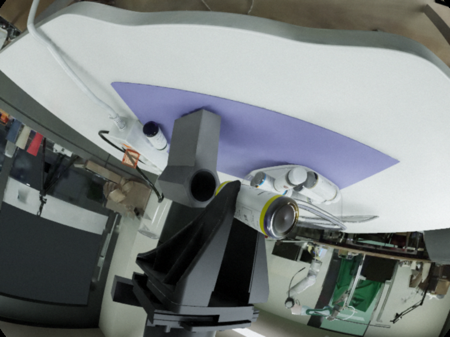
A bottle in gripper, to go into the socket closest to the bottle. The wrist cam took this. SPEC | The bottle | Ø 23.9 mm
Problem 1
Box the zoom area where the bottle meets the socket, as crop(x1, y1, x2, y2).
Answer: crop(170, 110, 360, 300)
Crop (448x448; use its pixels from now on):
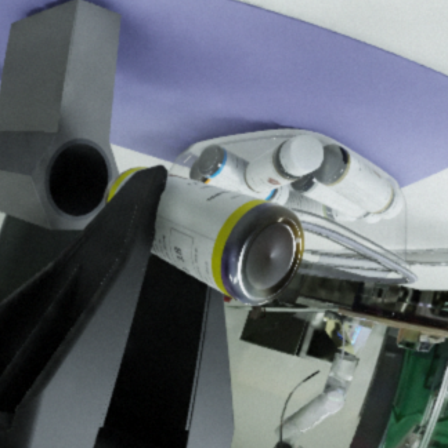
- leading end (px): (124, 196)
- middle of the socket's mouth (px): (80, 180)
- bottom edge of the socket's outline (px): (73, 216)
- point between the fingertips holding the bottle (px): (182, 186)
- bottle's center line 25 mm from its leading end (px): (163, 213)
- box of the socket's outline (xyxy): [49, 143, 108, 216]
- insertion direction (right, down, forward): [-0.68, -0.03, 0.74]
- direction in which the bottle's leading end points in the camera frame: [-0.47, -0.09, 0.88]
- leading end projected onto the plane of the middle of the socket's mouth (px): (77, 187)
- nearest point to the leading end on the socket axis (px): (127, 187)
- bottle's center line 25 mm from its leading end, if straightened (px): (179, 206)
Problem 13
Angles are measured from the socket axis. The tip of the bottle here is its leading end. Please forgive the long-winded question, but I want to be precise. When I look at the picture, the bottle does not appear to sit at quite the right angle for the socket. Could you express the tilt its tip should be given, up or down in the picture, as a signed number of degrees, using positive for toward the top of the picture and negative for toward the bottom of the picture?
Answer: -6.5°
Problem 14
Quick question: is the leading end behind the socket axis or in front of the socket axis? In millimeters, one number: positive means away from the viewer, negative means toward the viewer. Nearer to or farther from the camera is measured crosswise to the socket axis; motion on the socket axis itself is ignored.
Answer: -0.6
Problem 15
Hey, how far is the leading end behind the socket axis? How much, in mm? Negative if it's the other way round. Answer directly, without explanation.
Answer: -0.6
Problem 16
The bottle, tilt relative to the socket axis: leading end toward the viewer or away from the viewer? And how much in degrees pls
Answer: 13.3 deg away
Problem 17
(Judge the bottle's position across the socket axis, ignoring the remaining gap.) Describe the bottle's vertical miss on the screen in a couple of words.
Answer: Too far down
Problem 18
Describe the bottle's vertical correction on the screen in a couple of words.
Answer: Move it up
